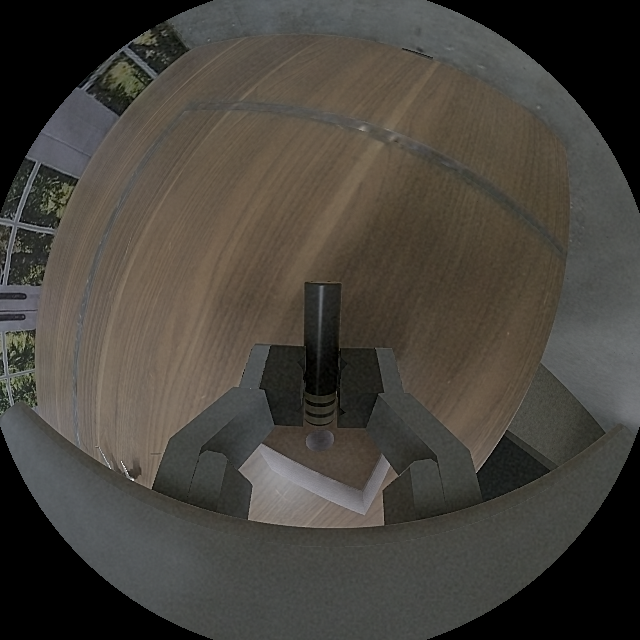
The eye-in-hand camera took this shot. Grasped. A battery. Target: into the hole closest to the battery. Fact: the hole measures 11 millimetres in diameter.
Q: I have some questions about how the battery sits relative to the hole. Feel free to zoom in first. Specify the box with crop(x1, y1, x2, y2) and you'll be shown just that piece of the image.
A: crop(210, 300, 400, 490)
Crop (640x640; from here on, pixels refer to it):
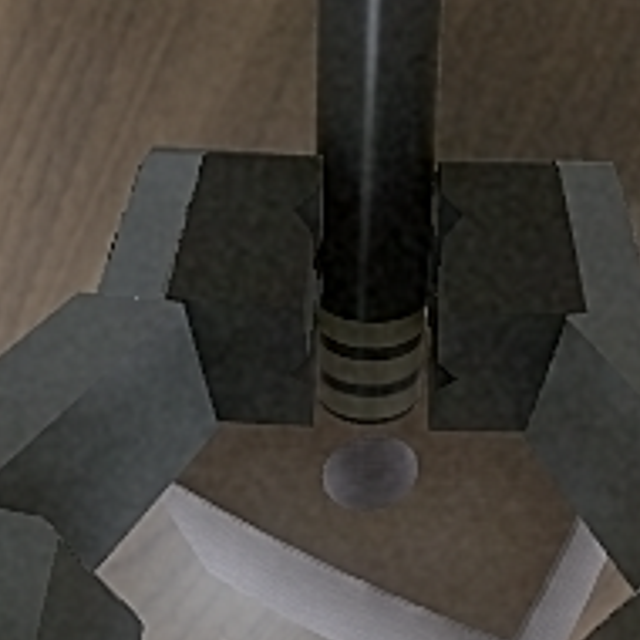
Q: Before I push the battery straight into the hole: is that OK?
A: Not yet. Tilt the battery's back end 13.3° left and 8.9° towards the camera, pivoting on its leading end. Move the battery 1.8 mm left and 2.9 mm away from the camera. Then guide it straight in.
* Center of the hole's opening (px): [370, 471]
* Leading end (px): [367, 402]
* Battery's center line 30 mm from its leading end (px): [376, 113]
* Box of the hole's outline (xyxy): [323, 434, 417, 510]
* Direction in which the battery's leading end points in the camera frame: [-0.03, 0.97, 0.24]
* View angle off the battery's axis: 51.7°
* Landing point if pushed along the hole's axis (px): [391, 486]
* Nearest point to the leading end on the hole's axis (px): [344, 387]
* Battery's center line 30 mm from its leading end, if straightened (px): [300, 148]
